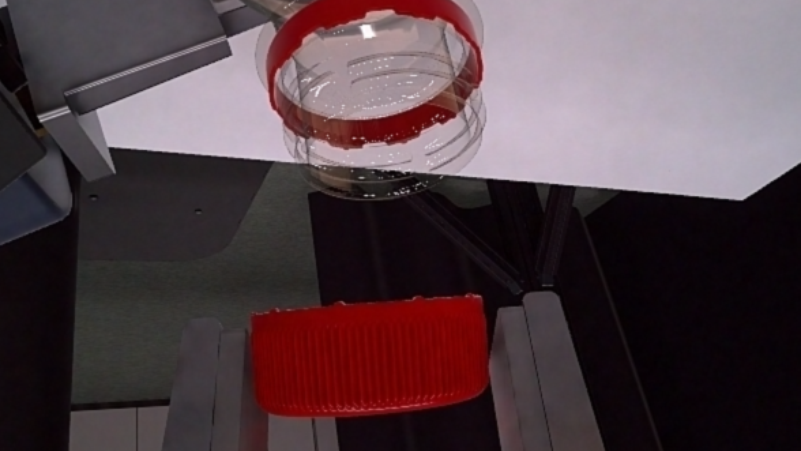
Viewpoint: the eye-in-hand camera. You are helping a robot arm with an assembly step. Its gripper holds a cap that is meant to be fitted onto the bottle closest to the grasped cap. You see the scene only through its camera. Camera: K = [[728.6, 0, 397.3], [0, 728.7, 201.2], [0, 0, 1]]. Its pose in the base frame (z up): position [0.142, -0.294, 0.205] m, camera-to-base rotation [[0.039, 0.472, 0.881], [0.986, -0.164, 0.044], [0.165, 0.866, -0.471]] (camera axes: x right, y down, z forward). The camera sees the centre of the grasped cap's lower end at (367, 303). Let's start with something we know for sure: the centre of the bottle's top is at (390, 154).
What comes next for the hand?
Tilt the cap's rear end 5° right and 19° toward the camera, pivoting on its leading end. Move the cap 6.3 mm right and 7.4 mm toward the camera. Then push it straight on.
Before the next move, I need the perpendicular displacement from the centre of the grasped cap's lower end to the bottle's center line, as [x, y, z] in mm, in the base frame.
[-7.5, 6.2, 0.0]
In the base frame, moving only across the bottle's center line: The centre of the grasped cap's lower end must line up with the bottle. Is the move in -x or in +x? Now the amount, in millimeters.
-x, 7.5 mm
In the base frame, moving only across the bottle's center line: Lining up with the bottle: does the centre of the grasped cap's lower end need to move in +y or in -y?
+y
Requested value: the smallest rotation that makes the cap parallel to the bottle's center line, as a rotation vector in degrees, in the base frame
[-5, -19, 0]
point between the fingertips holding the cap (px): (376, 346)
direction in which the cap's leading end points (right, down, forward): [-0.08, -0.98, 0.16]
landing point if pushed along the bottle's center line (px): (349, 189)
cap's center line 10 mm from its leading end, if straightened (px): (378, 378)
